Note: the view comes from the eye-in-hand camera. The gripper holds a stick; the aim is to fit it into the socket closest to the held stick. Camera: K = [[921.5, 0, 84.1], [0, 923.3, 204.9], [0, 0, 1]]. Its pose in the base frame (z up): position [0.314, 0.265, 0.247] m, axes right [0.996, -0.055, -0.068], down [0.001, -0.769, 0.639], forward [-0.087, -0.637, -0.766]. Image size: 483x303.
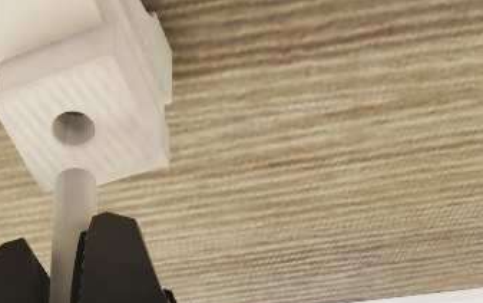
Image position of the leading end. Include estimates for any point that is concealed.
(75, 183)
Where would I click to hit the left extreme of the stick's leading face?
(54, 182)
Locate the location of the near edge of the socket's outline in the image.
(75, 112)
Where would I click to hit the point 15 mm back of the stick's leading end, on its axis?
(74, 229)
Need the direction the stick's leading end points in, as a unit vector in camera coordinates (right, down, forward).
[0.00, -0.64, 0.77]
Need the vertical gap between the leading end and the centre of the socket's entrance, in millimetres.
15.4 mm
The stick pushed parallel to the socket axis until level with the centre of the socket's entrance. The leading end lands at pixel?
(80, 142)
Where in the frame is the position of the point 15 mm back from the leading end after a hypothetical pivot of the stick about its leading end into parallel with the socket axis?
(69, 230)
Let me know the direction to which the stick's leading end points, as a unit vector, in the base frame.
[-0.07, 0.00, -1.00]
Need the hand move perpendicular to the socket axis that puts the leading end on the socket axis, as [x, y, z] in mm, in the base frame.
[-1.5, 3.2, 0.0]
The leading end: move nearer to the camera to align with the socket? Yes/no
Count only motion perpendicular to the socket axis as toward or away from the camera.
yes
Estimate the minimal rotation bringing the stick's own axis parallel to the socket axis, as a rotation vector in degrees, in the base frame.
[0, -4, 0]
